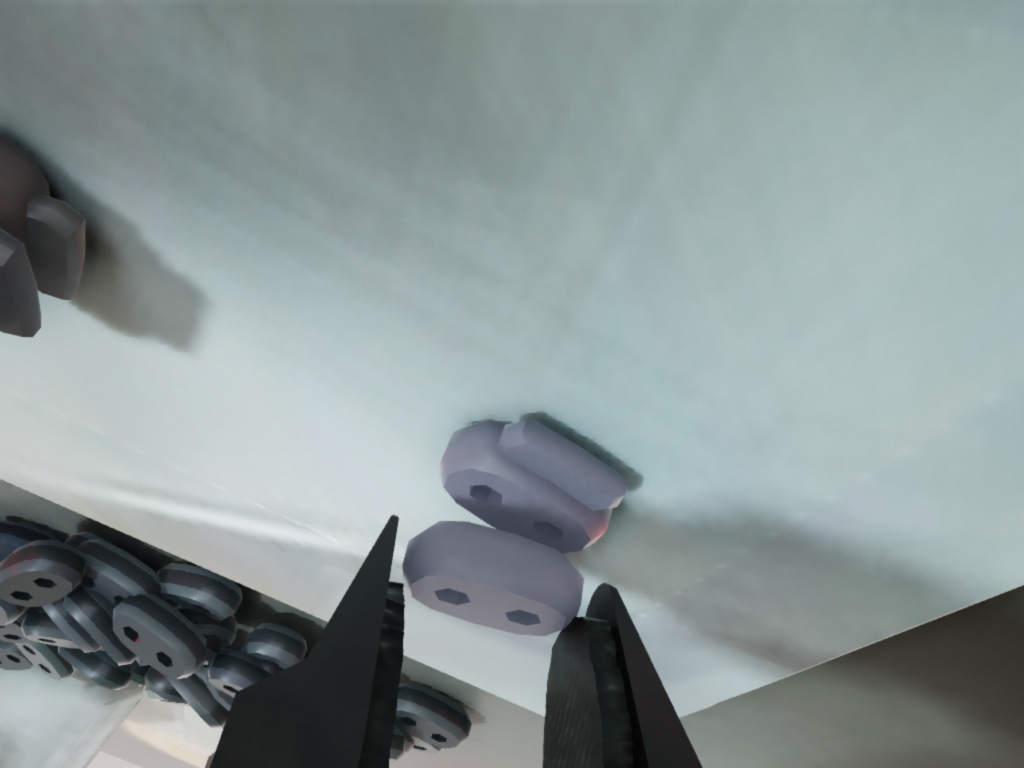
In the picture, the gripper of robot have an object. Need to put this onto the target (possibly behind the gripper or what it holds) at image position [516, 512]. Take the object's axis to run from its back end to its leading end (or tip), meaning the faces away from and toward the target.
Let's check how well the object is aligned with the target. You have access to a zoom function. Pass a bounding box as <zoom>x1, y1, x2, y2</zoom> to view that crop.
<zoom>370, 400, 650, 680</zoom>
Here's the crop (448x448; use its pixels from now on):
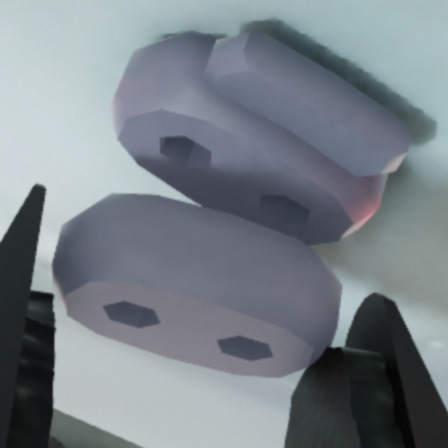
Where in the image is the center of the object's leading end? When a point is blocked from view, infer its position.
[205, 244]
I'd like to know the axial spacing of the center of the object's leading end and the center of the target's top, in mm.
2.6 mm
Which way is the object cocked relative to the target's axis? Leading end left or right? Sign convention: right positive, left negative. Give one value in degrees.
-7.7
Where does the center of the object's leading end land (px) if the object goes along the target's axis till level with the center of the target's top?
[215, 215]
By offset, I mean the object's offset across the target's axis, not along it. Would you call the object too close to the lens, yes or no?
No
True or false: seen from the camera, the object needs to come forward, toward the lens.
True
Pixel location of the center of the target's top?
[234, 180]
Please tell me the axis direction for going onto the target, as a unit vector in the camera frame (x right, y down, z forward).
[0.29, -0.76, 0.58]
